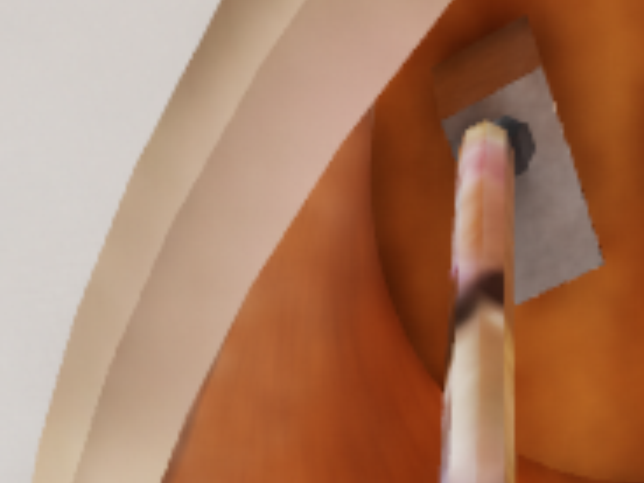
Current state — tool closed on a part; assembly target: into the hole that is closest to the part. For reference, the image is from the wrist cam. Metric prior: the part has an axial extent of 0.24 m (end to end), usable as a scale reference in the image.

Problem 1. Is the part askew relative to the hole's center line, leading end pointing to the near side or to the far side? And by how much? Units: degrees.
1° to the near side
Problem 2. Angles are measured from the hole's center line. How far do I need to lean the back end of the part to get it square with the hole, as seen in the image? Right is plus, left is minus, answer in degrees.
5°
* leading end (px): (485, 151)
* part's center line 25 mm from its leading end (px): (487, 221)
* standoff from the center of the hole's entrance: 0.0013 m
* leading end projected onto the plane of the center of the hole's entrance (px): (485, 148)
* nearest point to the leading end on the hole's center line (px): (506, 152)
